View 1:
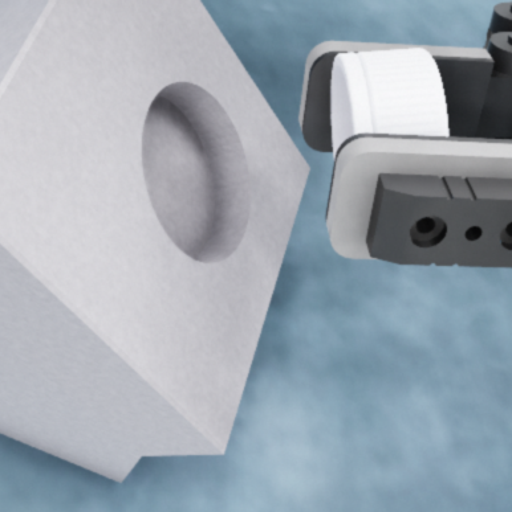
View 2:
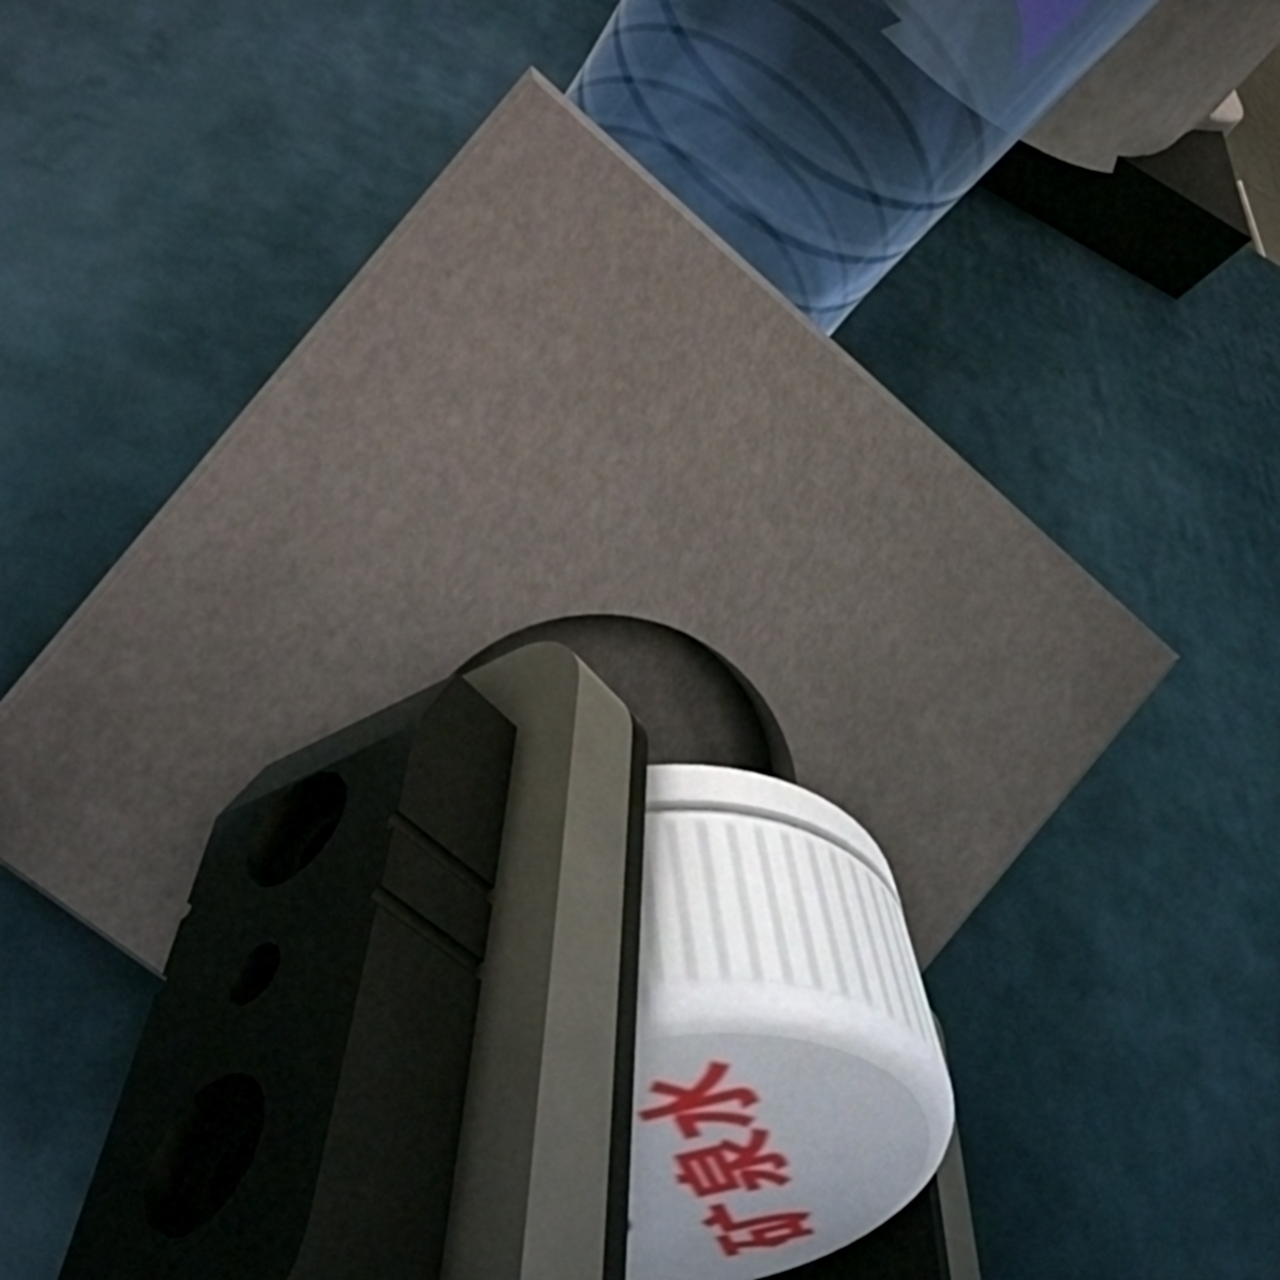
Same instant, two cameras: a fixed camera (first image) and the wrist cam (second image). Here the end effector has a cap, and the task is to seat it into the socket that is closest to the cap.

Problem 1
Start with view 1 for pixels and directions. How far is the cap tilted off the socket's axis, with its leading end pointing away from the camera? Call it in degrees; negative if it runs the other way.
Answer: -33.5
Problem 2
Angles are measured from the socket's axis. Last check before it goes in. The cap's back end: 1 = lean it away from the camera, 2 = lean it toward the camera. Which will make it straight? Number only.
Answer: 2
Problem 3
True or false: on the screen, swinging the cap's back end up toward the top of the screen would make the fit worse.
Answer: False
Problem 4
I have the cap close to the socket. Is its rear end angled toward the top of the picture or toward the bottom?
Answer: Bottom
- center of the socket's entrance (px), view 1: (200, 173)
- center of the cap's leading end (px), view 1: (342, 142)
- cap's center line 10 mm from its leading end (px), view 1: (394, 137)
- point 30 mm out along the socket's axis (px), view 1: (324, 146)
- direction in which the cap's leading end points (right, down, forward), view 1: [-0.99, 0.10, -0.04]
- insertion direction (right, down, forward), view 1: [-0.84, 0.09, 0.53]
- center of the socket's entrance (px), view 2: (597, 820)
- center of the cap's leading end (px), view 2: (650, 935)
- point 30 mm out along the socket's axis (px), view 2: (642, 920)
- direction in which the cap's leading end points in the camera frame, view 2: [-0.09, -0.64, 0.76]
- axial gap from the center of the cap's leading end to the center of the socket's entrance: 34.2 mm
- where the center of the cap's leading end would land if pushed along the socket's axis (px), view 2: (597, 817)
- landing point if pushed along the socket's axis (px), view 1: (199, 173)
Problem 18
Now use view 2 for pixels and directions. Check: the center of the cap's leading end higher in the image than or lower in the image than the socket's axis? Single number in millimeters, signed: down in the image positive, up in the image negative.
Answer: -0.3
